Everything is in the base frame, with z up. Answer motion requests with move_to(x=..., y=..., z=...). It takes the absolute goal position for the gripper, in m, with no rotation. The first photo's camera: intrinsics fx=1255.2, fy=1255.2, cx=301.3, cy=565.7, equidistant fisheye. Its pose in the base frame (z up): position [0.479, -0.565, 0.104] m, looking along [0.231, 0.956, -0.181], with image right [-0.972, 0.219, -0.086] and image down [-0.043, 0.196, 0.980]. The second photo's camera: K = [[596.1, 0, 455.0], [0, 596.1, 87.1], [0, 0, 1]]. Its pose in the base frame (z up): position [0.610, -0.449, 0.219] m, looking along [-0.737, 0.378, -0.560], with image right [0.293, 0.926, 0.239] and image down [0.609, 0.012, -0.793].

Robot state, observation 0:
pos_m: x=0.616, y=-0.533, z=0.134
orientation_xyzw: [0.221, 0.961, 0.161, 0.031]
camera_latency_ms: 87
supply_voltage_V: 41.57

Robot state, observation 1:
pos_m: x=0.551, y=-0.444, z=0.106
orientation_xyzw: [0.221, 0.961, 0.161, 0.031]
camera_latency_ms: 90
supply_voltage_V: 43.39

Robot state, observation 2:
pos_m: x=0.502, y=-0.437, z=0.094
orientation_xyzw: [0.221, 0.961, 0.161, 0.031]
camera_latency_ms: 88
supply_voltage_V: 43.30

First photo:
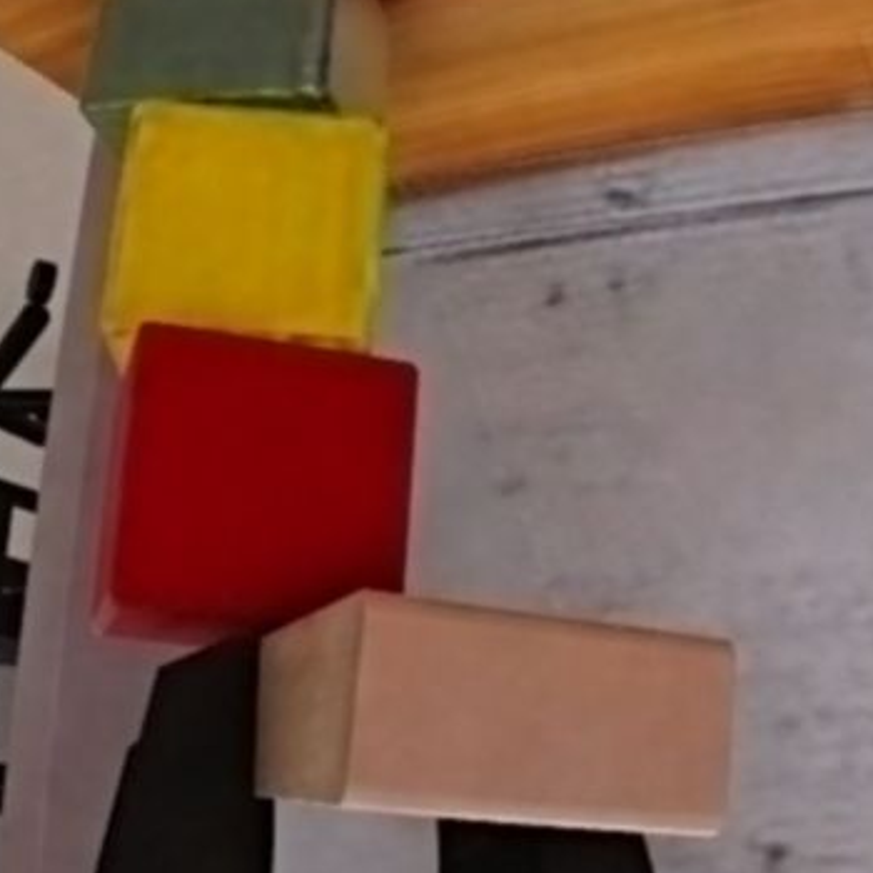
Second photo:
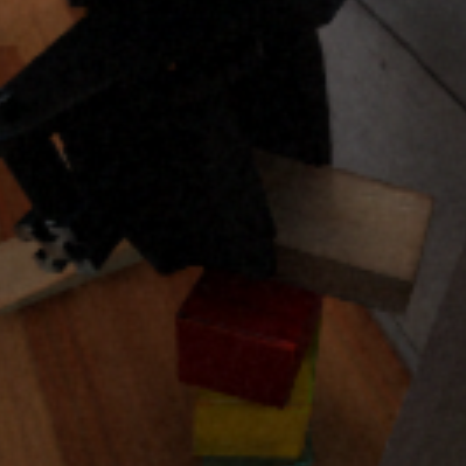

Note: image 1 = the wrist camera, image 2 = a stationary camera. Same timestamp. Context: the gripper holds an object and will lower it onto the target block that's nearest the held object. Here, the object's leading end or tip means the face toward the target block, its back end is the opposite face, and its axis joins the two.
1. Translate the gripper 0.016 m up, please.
move_to(x=0.502, y=-0.437, z=0.110)
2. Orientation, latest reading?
[0.221, 0.961, 0.161, 0.031]
